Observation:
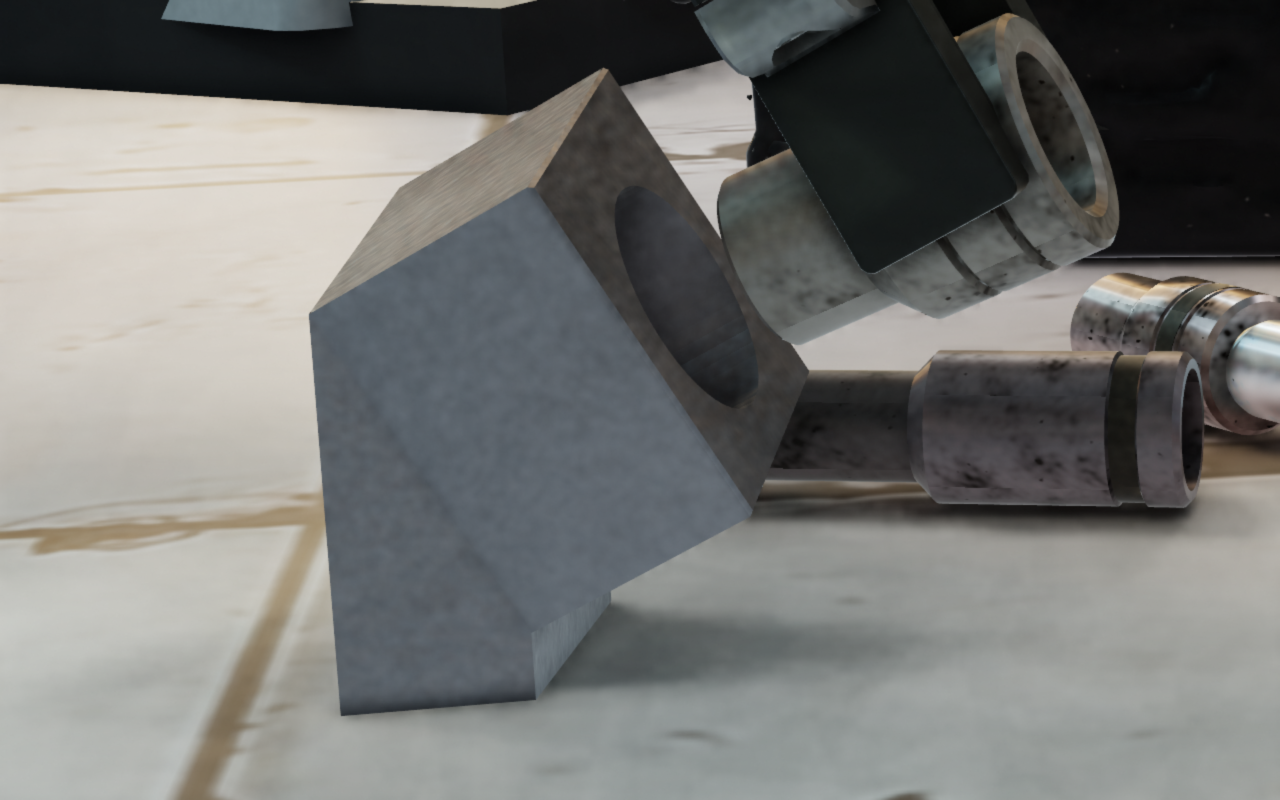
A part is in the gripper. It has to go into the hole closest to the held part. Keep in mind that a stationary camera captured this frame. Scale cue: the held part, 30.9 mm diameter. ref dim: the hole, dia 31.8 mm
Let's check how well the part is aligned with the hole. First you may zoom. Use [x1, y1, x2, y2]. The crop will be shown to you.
[400, 0, 1070, 670]
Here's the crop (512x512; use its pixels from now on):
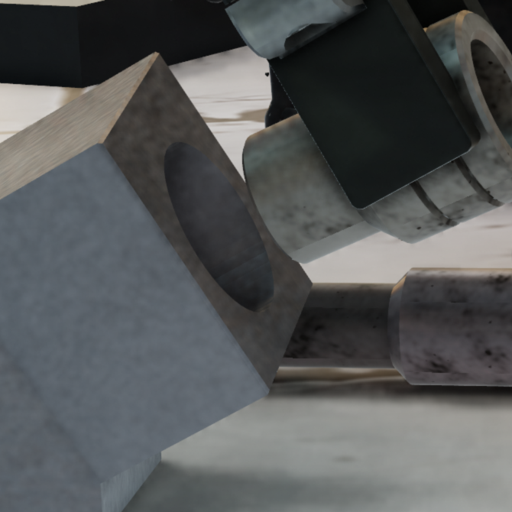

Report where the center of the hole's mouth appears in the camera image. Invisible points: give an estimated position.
(219, 226)

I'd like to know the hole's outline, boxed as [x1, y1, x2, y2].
[164, 142, 273, 311]

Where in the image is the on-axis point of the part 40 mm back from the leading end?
(492, 104)

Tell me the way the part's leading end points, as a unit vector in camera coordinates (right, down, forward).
[-0.85, 0.37, 0.38]

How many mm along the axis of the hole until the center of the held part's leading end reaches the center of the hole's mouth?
11.9 mm

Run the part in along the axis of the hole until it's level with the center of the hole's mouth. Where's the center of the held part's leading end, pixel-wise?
(217, 233)

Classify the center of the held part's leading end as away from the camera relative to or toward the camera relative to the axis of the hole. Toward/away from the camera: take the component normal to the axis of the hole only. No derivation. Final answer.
Toward

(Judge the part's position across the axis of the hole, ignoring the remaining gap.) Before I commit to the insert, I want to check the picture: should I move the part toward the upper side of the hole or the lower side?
Move it toward the upper side in the picture.

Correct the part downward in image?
No
